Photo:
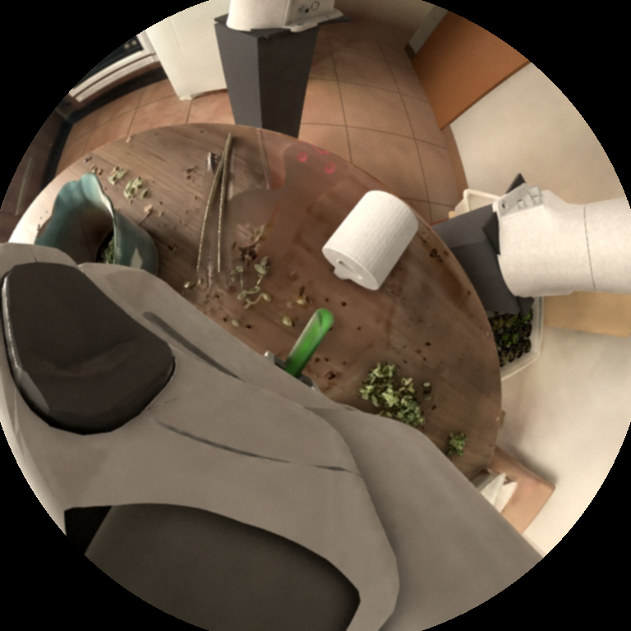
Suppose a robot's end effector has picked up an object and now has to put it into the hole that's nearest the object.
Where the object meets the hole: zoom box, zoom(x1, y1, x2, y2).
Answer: zoom(260, 230, 450, 420)
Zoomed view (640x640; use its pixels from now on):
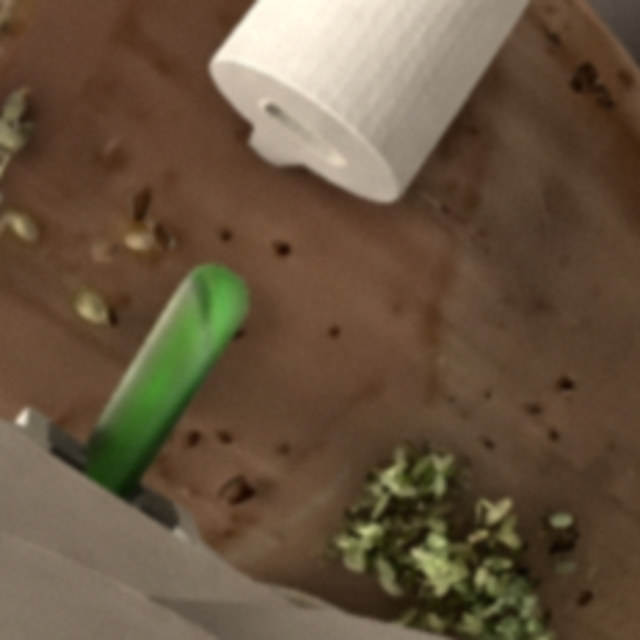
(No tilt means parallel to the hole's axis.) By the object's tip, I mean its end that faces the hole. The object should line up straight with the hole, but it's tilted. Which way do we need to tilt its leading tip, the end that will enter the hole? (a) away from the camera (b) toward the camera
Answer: b
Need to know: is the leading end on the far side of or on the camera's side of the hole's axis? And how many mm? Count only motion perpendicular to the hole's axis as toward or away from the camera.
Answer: Hard to tell from this view: probably between 3.0 mm to the camera's side and 8.0 mm to the far side. I'd look again from closer, or from another side.
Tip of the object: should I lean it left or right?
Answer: Right.
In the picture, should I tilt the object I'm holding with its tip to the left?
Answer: No
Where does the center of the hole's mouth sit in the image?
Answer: [302, 133]
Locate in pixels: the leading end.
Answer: [230, 272]
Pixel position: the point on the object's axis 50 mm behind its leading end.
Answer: [103, 468]
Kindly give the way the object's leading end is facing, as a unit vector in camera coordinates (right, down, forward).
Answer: [0.54, -0.83, 0.15]
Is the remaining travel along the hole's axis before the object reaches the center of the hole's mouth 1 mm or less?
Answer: No
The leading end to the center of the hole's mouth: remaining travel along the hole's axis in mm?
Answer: 33.9 mm
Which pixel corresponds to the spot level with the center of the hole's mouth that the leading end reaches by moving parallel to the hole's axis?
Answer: [320, 148]
